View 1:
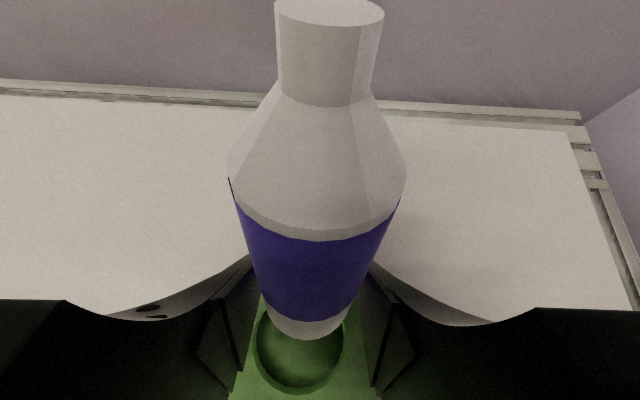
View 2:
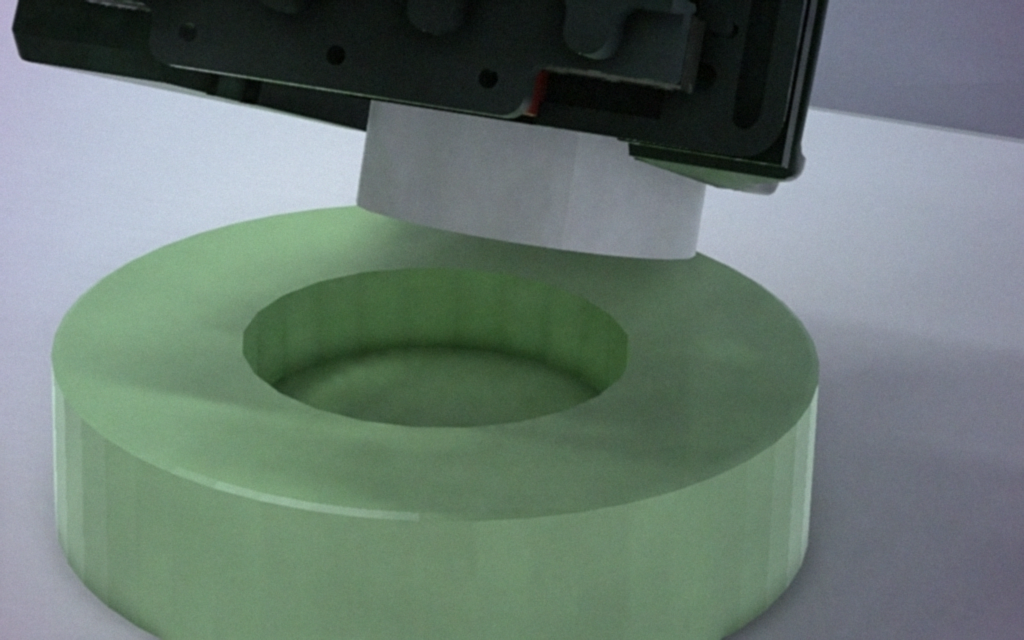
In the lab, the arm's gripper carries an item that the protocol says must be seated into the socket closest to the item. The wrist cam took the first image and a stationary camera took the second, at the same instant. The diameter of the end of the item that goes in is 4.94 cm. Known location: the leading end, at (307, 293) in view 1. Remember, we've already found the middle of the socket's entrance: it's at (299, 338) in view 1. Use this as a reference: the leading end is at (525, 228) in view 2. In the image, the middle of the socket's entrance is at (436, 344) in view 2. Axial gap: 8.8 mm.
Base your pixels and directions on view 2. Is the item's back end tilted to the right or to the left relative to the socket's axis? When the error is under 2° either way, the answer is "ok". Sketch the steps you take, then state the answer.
Leading end at (525, 228)
10 mm back along its center line: (535, 160)
If it were straight, that would be at (527, 164)
The difference has a component of 8.6 px to the right
At about 6.93 px/mm, that's 8.6 / 6.93 = 1.2 mm
Its back end leans asin(1.2 / 10) = 7° that way, so its leading end points to the left
Answer: right

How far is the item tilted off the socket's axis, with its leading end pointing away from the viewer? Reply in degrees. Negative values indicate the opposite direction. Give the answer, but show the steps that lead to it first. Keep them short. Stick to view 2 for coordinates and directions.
If it were straight, the item would be seen about 68° from end-on
It's seen about 85° from end-on
Its back end leans 85 - 68 = 17° away from the viewer, so its leading end points toward the viewer
Answer: -17

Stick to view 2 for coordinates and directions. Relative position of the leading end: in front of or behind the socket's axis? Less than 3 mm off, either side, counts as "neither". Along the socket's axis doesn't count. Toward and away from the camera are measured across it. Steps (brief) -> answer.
Leading end at (525, 228), socket at (436, 344)
Gap along the axis ≈ 8.8 mm
Pushed straight in, it lands at (523, 284)
Its miss has a component of 62.0 px away from the viewer
Scale that way ≈ 2.81 px/mm
Offset = 62.0 / 2.81 = 22.1 mm
Answer: behind

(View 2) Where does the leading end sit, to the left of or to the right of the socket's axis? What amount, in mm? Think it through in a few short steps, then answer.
Leading end at (525, 228), socket at (436, 344)
Gap along the axis ≈ 8.8 mm
Pushed straight in, it lands at (523, 284)
Its miss has a component of 85.0 px to the right
Scale that way ≈ 6.98 px/mm
Offset = 85.0 / 6.98 = 12.2 mm
Answer: 12.2 mm right
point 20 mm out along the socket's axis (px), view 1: (298, 344)
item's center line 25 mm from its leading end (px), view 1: (309, 275)
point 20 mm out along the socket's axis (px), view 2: (439, 212)
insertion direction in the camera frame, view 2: [-0.03, 0.91, 0.40]
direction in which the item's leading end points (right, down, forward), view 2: [-0.15, 0.98, 0.11]
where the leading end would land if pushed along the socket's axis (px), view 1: (307, 293)

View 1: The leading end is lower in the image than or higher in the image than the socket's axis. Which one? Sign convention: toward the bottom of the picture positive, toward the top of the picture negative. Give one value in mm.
-24.8

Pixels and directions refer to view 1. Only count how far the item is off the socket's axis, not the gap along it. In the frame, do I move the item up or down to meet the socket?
down
